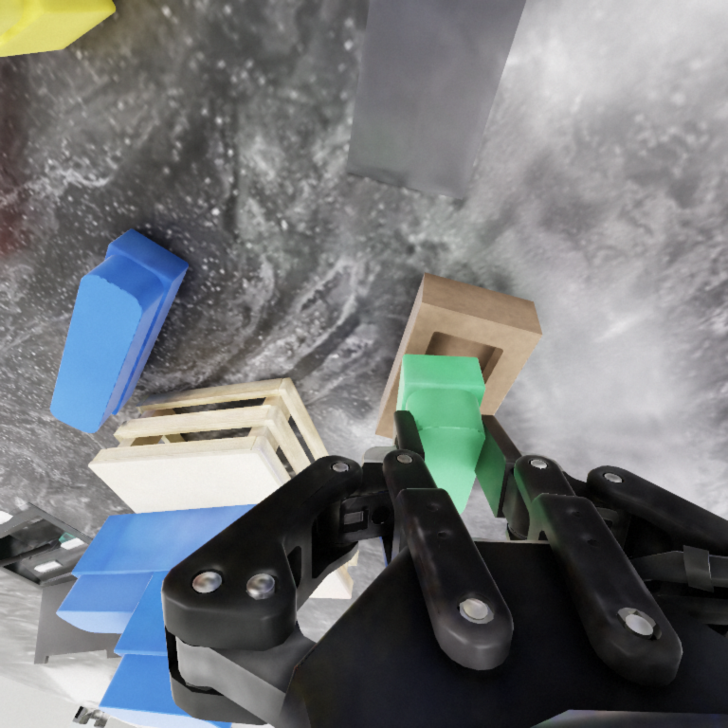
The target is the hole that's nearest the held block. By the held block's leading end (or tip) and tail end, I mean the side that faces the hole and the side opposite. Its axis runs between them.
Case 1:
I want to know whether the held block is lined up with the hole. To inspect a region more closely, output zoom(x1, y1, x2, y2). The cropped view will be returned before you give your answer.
zoom(310, 200, 590, 480)
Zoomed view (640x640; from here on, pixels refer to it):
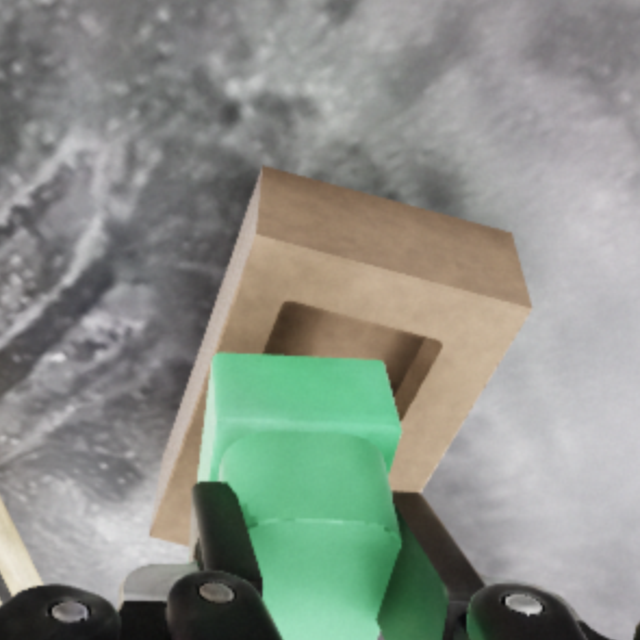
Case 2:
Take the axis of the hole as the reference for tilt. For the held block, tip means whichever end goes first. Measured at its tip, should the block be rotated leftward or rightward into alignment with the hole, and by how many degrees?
Rightward, 7°
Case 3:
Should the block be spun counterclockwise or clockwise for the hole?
Clockwise
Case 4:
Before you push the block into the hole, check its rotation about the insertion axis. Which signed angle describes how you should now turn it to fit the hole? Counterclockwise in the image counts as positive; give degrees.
-10°
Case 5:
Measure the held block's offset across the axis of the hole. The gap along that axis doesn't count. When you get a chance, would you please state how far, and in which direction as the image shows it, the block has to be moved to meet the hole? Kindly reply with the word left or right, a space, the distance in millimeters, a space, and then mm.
right 6.8 mm
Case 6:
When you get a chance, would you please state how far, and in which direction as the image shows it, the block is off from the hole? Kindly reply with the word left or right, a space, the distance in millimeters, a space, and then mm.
left 6.8 mm
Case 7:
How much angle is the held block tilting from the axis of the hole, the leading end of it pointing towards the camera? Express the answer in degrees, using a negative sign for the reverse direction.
1
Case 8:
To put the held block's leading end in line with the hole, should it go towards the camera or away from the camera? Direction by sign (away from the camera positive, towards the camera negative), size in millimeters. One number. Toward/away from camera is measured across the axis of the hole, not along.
2.6
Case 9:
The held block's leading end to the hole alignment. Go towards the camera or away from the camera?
Away
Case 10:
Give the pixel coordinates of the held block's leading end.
(275, 476)
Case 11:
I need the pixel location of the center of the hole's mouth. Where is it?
(310, 435)
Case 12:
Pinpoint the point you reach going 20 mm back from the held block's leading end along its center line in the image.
(285, 553)
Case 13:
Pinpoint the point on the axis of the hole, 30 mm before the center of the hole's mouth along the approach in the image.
(308, 541)
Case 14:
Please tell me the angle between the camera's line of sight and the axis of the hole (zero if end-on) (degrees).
42
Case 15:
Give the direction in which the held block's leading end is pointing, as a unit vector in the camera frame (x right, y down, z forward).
[0.03, -0.65, 0.76]
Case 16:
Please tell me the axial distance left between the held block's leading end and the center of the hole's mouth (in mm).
15.5
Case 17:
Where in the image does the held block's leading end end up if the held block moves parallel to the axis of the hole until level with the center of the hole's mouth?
(278, 425)
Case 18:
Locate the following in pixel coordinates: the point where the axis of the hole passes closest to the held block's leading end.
(309, 487)
